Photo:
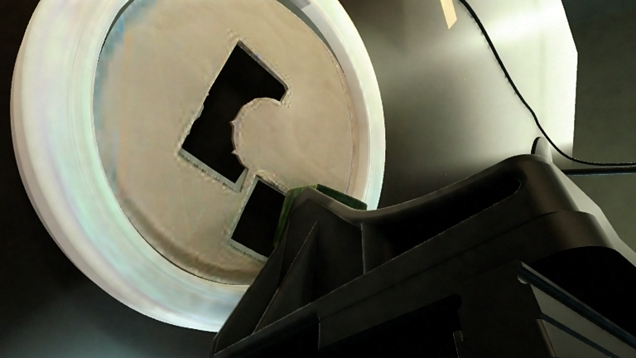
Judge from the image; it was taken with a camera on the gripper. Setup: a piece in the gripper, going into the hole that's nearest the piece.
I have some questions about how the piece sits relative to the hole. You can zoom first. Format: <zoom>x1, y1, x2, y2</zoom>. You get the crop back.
<zoom>170, 120, 360, 310</zoom>
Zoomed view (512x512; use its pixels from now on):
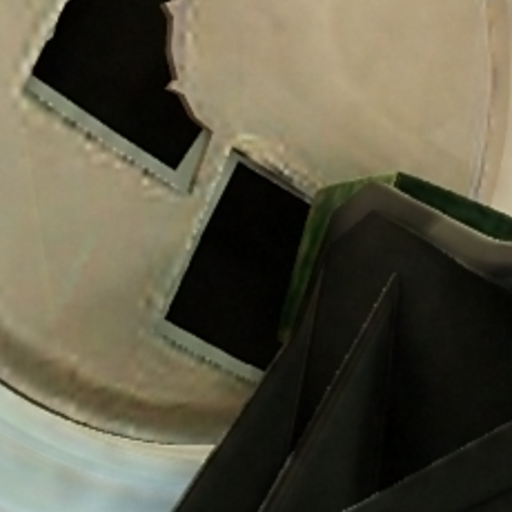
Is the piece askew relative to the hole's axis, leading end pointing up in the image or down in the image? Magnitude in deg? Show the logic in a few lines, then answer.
Leading end at [361, 284]
10 mm back along its center line: [389, 284]
If it were straight, that would be at [399, 288]
The difference has a component of 3.0 px up in the image
At about 5.64 px/mm, that's 3.0 / 5.64 = 0.5 mm
Its rear end leans asin(0.5 / 10) = 3° that way, so its leading end points down in the image
Answer: 3° down
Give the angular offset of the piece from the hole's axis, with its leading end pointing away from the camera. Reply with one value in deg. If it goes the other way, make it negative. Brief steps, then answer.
If it were straight, the piece would be seen about 43° from end-on
It's seen about 30° from end-on
Its rear end leans 43 - 30 = 13° toward the camera, so its leading end points away from the camera
Answer: +13
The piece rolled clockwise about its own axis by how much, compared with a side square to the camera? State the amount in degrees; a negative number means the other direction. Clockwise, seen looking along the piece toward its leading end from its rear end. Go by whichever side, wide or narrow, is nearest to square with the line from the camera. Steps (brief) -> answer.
Across its leading end, its midline runs from [342, 362] to [380, 210]
Square to the camera, that would run from [363, 364] to [360, 206]
So it's rolled about 17° clockwise
Answer: +17
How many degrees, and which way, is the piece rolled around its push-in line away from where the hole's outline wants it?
7° counterclockwise.
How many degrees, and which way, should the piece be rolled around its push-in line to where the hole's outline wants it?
7° clockwise.
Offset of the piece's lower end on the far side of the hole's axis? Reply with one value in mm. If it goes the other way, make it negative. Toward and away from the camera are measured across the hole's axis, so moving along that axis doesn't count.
+17.7
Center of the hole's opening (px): [273, 280]
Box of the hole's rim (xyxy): [151, 145, 372, 407]
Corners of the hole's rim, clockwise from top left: [232, 145], [372, 235], [311, 407], [151, 334]
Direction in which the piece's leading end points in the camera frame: [-0.53, 0.12, 0.84]
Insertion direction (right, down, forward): [-0.70, 0.03, 0.71]
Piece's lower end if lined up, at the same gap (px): [287, 281]
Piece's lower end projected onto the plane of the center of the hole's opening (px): [347, 283]
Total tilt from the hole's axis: 14°
